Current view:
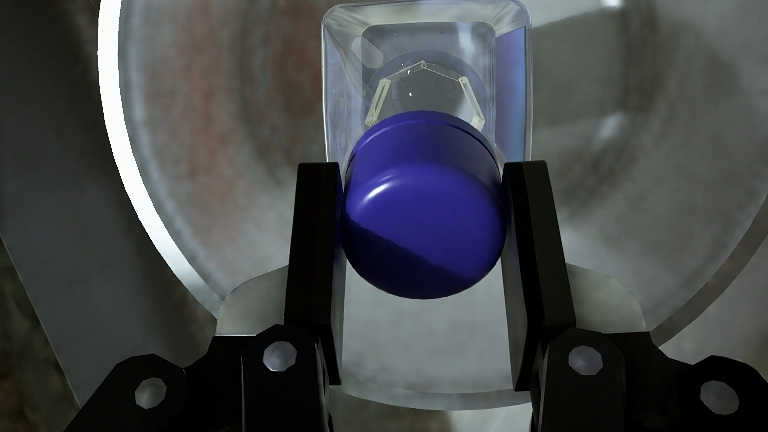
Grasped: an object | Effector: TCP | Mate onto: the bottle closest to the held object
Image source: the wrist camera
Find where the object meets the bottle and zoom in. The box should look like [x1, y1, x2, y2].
[220, 0, 610, 390]
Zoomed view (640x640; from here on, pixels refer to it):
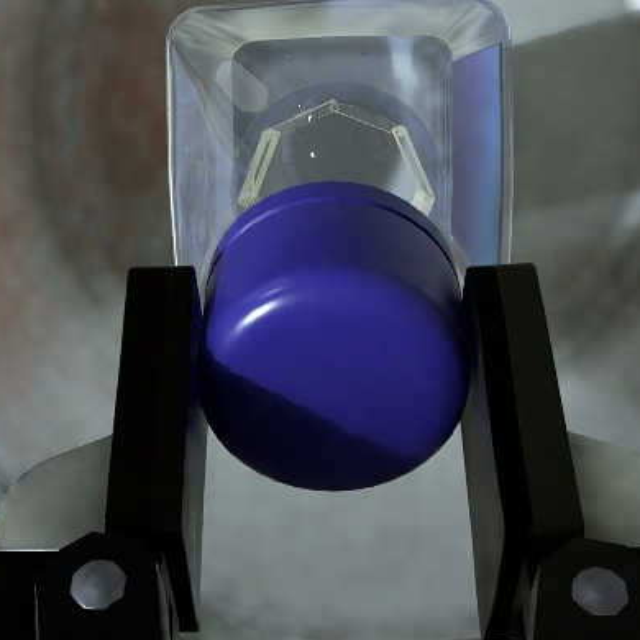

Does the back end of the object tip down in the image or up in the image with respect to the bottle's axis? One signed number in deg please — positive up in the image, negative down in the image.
-23

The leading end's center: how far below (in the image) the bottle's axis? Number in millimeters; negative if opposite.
11

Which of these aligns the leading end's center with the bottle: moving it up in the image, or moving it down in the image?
up

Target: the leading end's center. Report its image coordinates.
(332, 294)

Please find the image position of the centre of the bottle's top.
(335, 200)

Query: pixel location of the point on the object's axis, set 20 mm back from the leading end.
(332, 388)

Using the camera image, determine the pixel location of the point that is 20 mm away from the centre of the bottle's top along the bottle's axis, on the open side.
(333, 214)

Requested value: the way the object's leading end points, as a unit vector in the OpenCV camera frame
[0.04, -0.57, 0.82]

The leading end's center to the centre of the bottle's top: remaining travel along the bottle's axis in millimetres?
Hard to tell from nearly end-on: roughly 0 to 15 mm. A side view would settle it.

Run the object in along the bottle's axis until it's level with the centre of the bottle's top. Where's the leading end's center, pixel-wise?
(333, 281)
